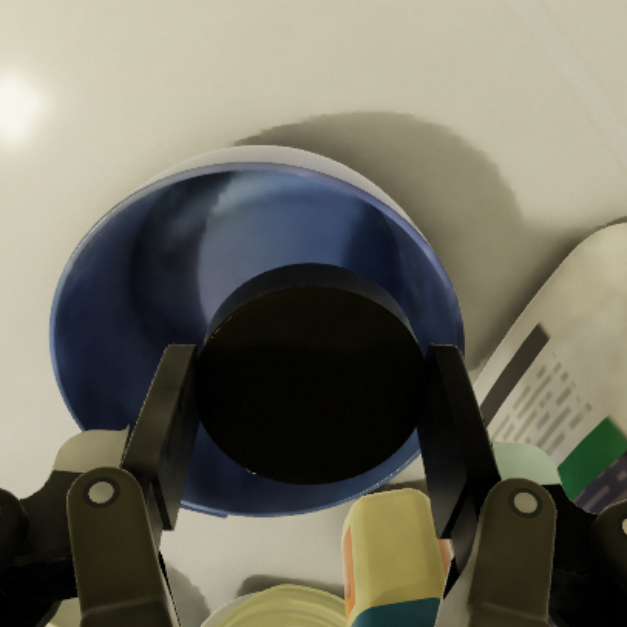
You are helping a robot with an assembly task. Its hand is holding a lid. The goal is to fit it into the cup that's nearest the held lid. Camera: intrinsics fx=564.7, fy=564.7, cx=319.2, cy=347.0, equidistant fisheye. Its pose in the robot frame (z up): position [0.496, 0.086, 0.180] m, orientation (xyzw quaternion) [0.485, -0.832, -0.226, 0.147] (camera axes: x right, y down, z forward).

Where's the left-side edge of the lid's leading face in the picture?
(202, 357)
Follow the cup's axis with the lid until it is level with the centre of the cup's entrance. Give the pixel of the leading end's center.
(309, 349)
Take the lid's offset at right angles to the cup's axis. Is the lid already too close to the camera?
Yes
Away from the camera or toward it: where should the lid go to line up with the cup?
Away from it
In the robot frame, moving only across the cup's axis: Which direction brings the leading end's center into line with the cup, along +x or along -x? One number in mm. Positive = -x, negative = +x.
-1
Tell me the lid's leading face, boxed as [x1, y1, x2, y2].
[202, 262, 414, 448]
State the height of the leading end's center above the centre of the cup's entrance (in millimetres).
6 mm
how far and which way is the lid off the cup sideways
13 mm right
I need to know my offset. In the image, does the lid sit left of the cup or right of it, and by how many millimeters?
Right of it, 13 mm
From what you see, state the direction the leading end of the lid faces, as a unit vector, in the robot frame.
[-0.04, 0.04, -1.00]
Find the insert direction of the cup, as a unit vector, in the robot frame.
[0.00, 0.00, -1.00]
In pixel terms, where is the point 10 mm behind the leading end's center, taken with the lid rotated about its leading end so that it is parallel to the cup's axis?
(310, 389)
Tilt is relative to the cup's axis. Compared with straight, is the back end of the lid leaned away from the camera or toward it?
Toward the camera
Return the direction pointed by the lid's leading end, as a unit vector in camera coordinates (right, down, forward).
[-0.04, -0.47, 0.88]
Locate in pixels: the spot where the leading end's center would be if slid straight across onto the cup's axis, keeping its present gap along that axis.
(249, 390)
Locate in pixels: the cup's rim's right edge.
(454, 386)
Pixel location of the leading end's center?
(309, 363)
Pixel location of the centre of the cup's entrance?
(251, 375)
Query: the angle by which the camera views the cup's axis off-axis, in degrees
34.4 degrees
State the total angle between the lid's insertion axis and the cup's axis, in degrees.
3.3 degrees
